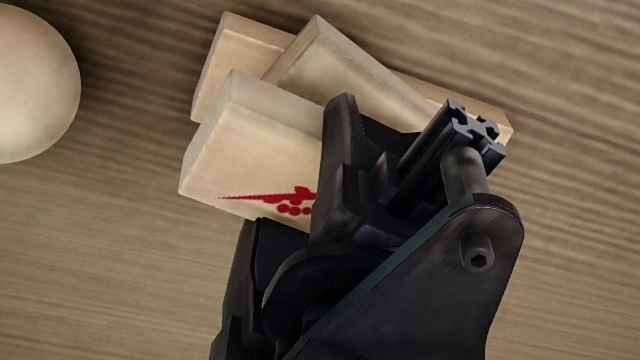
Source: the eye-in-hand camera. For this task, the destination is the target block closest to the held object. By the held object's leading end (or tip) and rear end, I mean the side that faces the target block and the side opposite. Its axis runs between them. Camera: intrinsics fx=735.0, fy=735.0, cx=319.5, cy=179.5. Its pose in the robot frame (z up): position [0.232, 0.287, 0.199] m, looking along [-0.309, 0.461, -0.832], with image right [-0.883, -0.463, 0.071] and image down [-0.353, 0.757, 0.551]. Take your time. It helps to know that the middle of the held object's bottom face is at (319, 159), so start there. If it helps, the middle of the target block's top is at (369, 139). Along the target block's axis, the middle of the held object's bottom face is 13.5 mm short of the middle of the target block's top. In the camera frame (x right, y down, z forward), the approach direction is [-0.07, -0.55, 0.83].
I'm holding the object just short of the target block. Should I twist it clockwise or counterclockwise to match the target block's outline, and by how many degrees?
Clockwise, 11 degrees.
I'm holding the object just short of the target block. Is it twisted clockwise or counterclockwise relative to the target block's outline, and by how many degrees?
Counterclockwise, 11 degrees.
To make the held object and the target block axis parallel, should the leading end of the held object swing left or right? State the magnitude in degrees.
3° left
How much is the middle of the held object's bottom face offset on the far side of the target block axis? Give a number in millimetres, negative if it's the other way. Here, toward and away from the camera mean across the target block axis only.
-5.3
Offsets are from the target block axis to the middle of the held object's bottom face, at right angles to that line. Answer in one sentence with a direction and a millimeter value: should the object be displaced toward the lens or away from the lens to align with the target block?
It should be displaced 5.3 mm away from the lens.
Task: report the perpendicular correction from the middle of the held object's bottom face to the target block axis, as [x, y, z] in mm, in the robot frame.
[-14.2, -4.3, 0.0]
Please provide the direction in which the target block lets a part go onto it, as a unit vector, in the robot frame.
[0.00, 0.00, -1.00]
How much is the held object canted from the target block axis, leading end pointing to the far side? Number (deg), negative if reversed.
-6
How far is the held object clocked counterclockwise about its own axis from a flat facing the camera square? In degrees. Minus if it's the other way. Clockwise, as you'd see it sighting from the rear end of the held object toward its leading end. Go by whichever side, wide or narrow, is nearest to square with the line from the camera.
-32
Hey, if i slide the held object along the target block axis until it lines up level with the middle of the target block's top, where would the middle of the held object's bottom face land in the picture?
(315, 132)
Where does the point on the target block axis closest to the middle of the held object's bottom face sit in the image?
(376, 166)
